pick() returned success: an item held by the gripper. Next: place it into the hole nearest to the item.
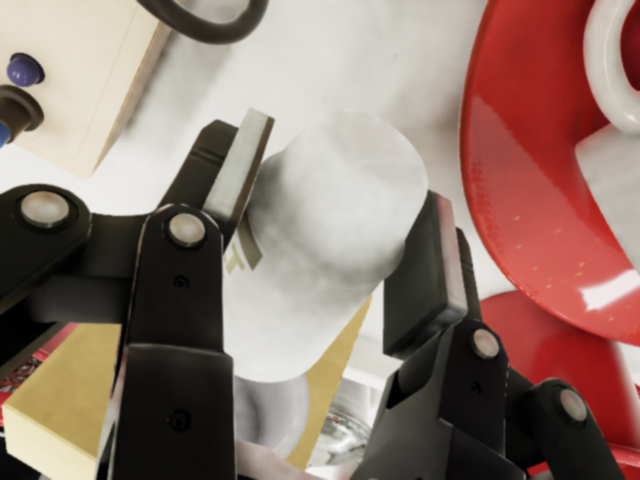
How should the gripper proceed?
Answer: Shift the item 3.6 mm right and 12.1 mm down in the image. Then push it straight in.
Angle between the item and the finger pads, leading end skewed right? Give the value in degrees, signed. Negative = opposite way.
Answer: 0
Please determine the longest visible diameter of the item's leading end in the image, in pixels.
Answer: 149
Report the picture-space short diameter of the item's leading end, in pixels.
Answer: 125
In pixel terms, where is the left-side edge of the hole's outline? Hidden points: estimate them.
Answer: [165, 376]
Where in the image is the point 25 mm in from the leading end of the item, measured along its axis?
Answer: [292, 266]
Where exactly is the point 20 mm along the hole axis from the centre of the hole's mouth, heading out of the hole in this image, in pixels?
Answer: [254, 366]
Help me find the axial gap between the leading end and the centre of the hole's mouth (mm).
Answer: 33.2
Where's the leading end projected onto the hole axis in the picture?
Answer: [269, 349]
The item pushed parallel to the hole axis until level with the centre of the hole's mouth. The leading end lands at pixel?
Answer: [228, 354]
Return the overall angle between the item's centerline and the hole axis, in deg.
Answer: 1
